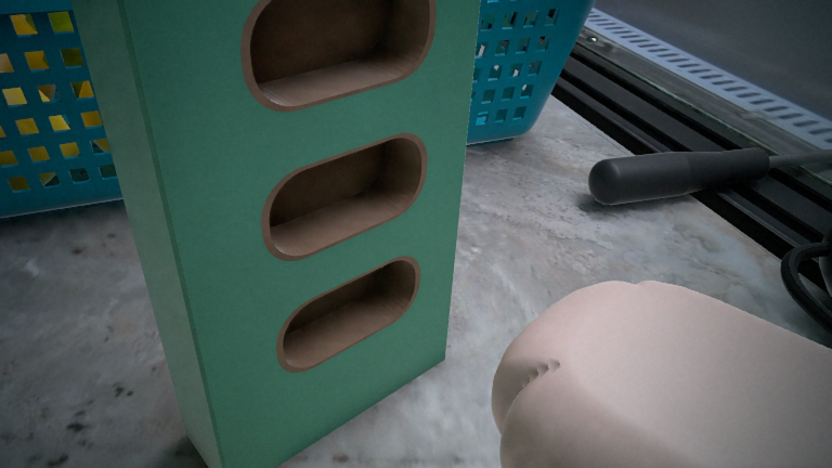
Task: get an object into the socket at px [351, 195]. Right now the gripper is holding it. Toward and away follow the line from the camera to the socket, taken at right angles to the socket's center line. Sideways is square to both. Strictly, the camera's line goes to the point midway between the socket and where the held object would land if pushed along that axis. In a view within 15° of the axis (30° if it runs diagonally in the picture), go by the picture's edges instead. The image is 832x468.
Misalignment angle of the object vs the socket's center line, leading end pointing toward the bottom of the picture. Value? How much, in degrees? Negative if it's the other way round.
+6

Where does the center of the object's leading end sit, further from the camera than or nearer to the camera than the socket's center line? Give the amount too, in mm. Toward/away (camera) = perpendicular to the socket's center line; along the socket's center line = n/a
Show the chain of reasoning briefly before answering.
Leading end at [527, 341], socket at [351, 195]
Gap along the axis ≈ 61.2 mm
Pushed straight in, it lands at [300, 174]
Its miss has a component of 54.2 px nearer to the camera
Scale that way ≈ 3.36 px/mm
Offset = 54.2 / 3.36 = 16.1 mm
Final answer: 16.1 mm nearer

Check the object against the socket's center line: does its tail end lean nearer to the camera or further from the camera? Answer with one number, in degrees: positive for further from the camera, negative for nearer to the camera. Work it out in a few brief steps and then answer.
If it were straight, the object would be seen about 67° from end-on
It's seen about 68° from end-on
Its tail end leans 68 - 67 = 1° further from the camera, so its leading end points nearer to the camera
Final answer: +1

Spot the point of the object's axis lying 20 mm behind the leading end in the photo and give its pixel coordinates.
[655, 414]

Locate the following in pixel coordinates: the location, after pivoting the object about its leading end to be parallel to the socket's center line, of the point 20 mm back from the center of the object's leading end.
[646, 428]

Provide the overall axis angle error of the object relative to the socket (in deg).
6
